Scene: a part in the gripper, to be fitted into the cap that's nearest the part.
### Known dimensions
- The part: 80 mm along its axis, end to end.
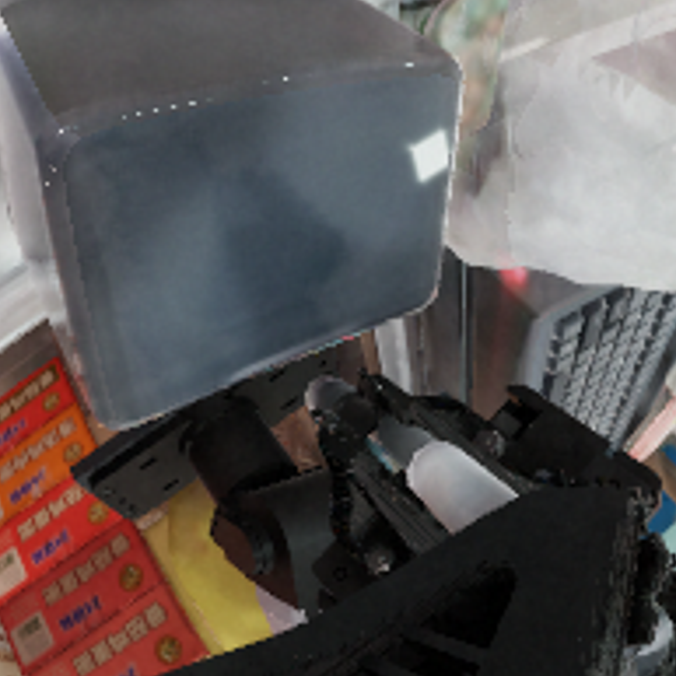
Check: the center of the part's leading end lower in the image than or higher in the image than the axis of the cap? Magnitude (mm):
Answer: Lower, 1.6 mm

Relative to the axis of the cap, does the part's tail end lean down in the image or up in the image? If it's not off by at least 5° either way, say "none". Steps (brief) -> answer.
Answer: Leading end at (394, 431)
50 mm back along its center line: (502, 533)
If it were straight, that would be at (523, 512)
The difference has a component of 17.6 px down in the image
At about 6.9 px/mm, that's 17.6 / 6.9 = 2.6 mm
Its tail end leans asin(2.6 / 50) = 3° that way, so its leading end points up in the image
Final answer: none
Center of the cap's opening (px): (356, 418)
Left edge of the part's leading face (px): (375, 432)
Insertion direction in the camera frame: [-0.37, -0.18, 0.91]
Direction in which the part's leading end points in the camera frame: [-0.31, -0.23, 0.92]
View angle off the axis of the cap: 21°
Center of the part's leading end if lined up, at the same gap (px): (366, 425)
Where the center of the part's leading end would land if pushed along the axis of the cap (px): (382, 423)
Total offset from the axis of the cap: 6.2 mm
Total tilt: 5°
